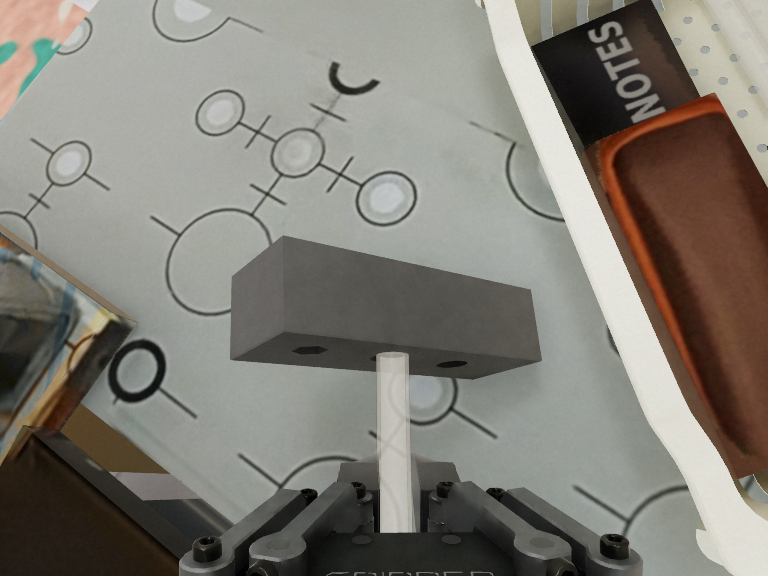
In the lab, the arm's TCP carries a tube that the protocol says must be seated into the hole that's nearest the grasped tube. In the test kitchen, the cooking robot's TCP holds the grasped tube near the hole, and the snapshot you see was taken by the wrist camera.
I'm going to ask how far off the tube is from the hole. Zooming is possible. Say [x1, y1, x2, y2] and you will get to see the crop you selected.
[300, 320, 470, 490]
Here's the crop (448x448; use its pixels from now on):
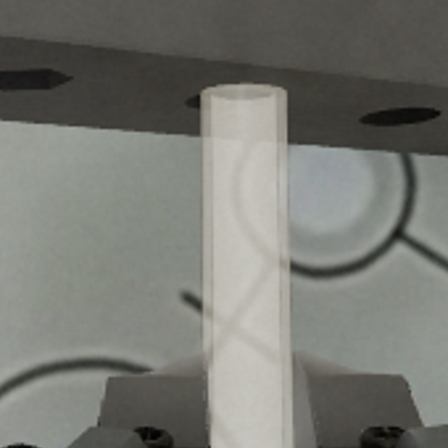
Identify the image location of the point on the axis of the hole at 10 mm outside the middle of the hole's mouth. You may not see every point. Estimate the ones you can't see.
[233, 164]
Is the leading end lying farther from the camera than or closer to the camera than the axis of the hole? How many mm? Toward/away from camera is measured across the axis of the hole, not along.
6.5 mm closer
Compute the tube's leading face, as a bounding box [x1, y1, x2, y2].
[200, 83, 286, 101]
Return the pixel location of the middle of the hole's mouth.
[229, 100]
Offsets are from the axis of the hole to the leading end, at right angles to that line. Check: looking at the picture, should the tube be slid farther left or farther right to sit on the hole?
Farther left
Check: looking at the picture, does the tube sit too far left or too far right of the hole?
Too far right
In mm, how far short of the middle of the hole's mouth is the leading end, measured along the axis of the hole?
0.5 mm
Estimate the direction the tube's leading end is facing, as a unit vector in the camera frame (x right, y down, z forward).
[-0.01, -0.95, 0.32]
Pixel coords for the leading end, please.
[243, 92]
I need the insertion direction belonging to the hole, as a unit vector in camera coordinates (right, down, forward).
[-0.07, -0.94, 0.33]
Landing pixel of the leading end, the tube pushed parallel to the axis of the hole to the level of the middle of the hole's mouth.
[243, 89]
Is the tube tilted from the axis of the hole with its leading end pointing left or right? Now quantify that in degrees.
3 degrees right
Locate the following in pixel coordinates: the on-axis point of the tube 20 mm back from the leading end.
[245, 226]
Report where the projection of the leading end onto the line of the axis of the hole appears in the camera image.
[229, 103]
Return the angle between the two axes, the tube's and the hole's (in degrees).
3
